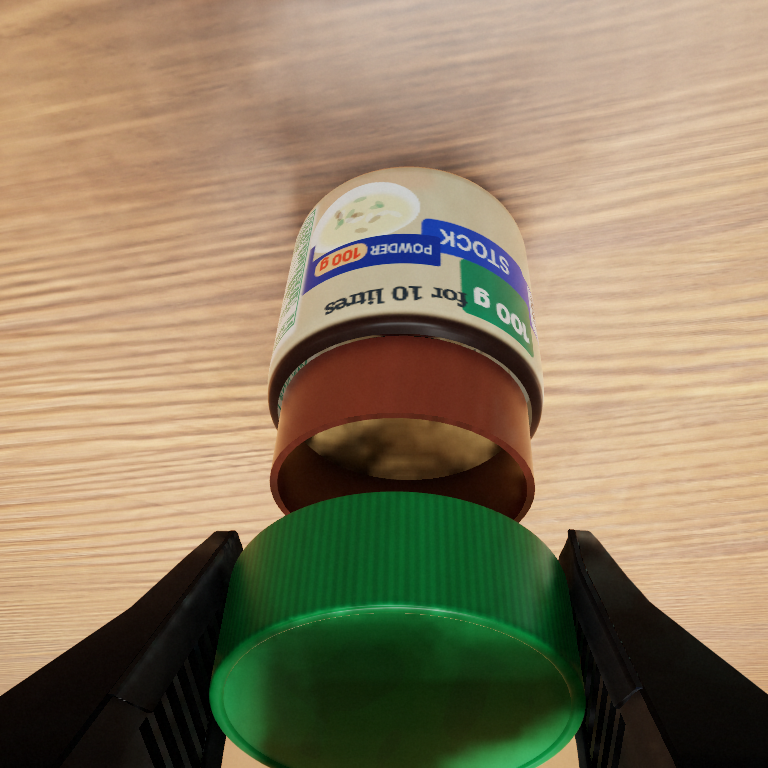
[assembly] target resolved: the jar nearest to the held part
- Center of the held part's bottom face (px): [397, 606]
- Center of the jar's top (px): [401, 494]
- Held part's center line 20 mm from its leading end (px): [396, 700]
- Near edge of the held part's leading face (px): [401, 490]
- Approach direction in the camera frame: [0.04, -0.76, 0.65]
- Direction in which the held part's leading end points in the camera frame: [0.03, -0.63, 0.77]
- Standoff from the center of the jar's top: 26.4 mm
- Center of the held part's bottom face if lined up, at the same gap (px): [397, 605]
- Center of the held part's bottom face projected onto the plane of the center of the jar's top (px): [401, 494]

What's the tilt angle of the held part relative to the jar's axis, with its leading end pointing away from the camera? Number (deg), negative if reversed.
10

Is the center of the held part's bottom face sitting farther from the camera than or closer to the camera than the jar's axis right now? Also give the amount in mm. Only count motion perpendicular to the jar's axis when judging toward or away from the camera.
0.0 mm

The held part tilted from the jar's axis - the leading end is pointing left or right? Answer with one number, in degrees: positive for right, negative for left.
-1

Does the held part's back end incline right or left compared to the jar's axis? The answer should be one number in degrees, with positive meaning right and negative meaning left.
1
